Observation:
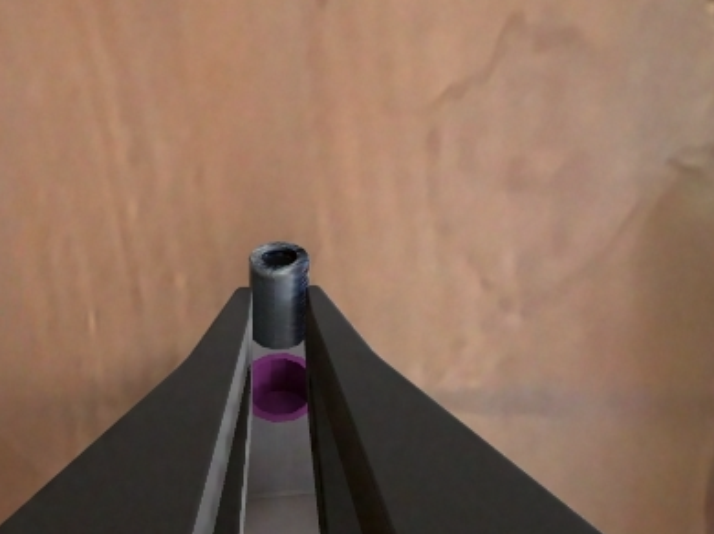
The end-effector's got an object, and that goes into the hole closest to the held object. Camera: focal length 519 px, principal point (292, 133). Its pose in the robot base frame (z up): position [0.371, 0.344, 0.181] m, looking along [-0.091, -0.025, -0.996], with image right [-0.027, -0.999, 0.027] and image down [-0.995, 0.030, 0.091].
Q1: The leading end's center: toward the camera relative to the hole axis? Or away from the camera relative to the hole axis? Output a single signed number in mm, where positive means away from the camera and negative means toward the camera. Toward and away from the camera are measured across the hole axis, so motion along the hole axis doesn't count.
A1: -4

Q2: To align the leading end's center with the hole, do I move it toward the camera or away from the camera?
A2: Away

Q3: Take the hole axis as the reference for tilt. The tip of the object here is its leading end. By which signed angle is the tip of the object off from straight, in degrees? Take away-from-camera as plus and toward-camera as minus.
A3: -5°

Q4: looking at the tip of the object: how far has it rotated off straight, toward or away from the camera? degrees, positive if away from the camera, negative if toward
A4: -5°

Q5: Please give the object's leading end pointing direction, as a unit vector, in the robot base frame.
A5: [-0.98, 0.03, -0.21]

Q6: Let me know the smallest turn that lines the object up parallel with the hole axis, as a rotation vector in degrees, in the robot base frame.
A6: [0, -5, 0]

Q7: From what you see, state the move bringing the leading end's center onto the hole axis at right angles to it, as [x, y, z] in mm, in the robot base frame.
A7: [1.1, -0.4, -3.6]

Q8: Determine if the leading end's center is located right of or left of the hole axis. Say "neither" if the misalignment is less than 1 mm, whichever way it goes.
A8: neither
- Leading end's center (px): (279, 331)
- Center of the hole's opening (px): (280, 385)
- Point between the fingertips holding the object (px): (278, 309)
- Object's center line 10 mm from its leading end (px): (279, 291)
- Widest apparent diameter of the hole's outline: 68 px
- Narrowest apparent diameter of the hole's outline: 55 px
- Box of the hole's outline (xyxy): [246, 358, 313, 414]
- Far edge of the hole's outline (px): (280, 358)
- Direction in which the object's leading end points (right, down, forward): [-0.01, 0.95, 0.30]
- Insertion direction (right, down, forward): [-0.01, 0.92, 0.39]
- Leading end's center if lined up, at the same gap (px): (280, 318)
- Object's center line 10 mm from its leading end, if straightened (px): (279, 294)
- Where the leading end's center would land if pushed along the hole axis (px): (278, 398)
